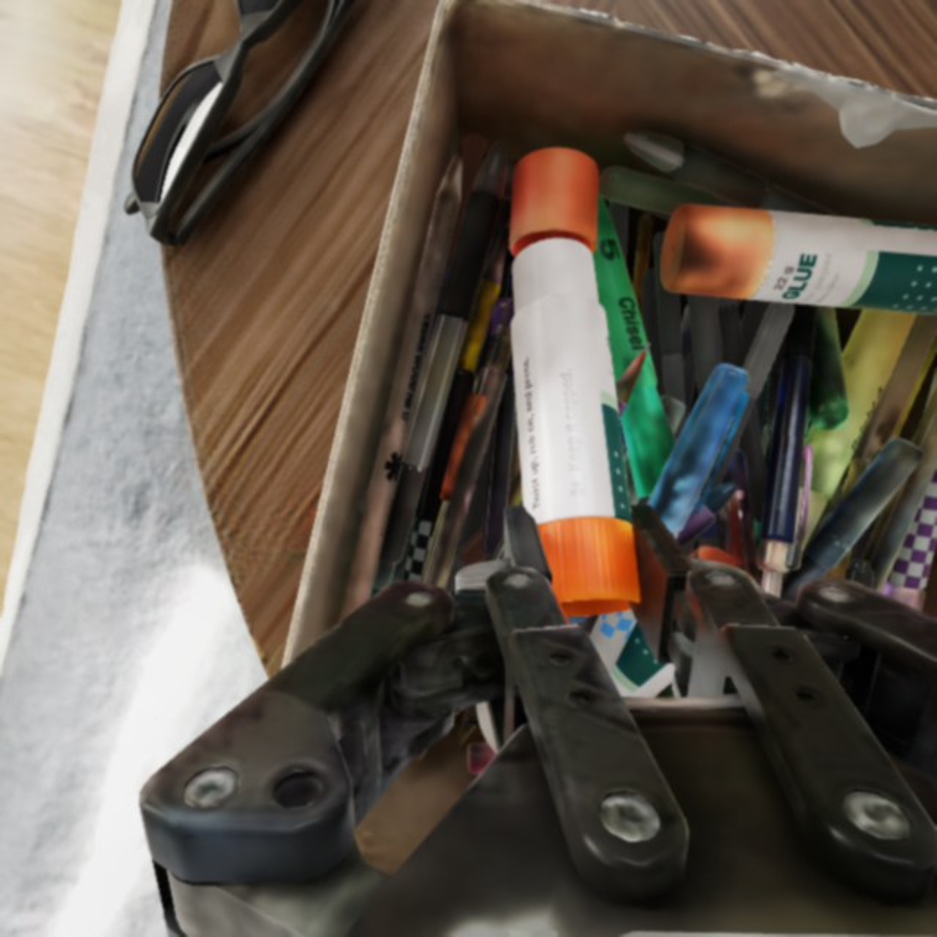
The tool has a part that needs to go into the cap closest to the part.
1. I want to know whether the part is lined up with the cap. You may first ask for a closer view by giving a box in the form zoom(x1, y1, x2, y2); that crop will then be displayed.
zoom(300, 180, 810, 690)
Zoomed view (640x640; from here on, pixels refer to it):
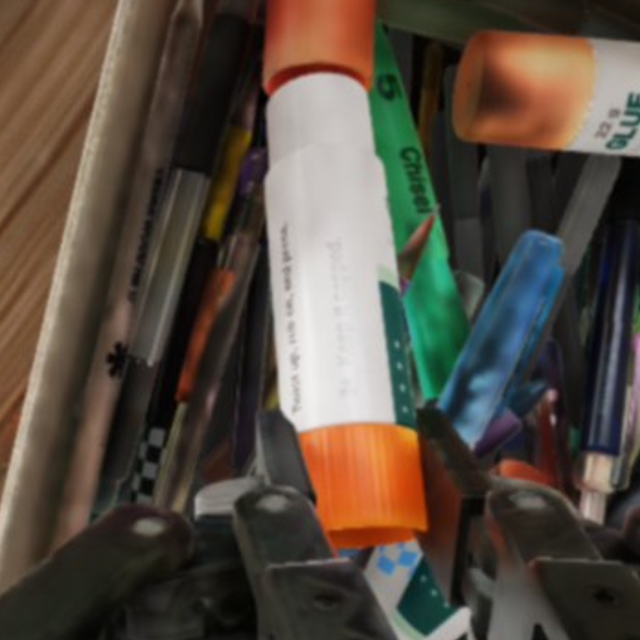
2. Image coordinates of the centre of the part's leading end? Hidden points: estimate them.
[316, 107]
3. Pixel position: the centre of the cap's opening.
[316, 86]
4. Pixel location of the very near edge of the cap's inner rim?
[317, 63]
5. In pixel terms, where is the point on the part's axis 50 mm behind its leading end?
[336, 304]
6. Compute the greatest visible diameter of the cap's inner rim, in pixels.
101 px
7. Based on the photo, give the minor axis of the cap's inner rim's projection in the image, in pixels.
44 px
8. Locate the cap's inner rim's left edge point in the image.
[266, 86]
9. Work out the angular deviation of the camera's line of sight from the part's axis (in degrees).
53 deg
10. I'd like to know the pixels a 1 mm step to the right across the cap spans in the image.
4.2
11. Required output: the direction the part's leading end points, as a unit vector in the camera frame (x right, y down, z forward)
[-0.04, -0.93, 0.36]
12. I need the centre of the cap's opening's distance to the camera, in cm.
21.2 cm
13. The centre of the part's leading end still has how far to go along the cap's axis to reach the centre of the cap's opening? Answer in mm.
8.6 mm
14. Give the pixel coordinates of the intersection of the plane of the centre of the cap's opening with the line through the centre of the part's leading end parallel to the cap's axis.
[318, 71]
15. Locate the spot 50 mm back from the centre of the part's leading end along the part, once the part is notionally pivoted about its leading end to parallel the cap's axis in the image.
[308, 321]
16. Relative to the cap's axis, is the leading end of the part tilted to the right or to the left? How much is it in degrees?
left, 7 deg
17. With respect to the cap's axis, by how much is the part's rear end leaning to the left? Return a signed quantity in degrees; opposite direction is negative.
-7
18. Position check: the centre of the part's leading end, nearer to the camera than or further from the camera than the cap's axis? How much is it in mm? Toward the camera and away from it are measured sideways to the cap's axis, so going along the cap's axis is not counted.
nearer, 7.8 mm
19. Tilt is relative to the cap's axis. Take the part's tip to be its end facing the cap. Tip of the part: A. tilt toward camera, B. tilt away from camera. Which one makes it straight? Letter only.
A
